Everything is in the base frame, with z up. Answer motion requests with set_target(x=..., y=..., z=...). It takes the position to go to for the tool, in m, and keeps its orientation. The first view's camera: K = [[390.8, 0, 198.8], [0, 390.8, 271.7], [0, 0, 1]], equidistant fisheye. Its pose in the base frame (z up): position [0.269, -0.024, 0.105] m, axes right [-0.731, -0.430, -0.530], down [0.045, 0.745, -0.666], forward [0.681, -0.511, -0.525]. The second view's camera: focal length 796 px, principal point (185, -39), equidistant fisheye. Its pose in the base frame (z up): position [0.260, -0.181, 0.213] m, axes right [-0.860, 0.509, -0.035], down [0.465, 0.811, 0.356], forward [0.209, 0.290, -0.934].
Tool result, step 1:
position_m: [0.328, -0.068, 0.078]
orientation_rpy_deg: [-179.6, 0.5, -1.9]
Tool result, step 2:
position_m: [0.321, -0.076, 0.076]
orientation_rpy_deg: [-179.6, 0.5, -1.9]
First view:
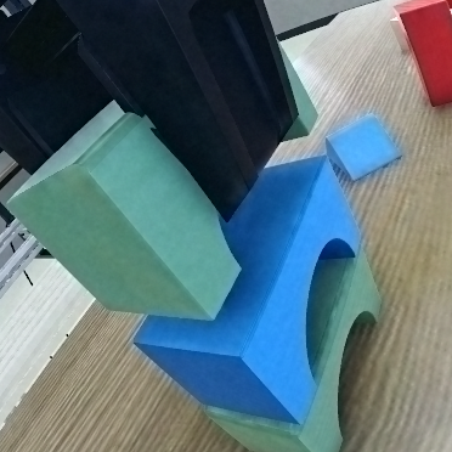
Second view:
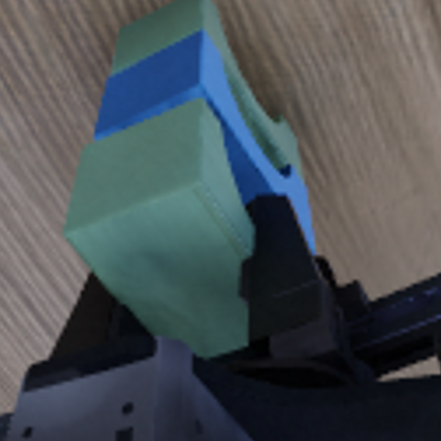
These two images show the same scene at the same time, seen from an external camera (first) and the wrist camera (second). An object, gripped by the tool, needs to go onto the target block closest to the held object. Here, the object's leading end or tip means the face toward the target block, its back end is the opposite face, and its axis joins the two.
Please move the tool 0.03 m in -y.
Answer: set_target(x=0.321, y=-0.106, z=0.076)
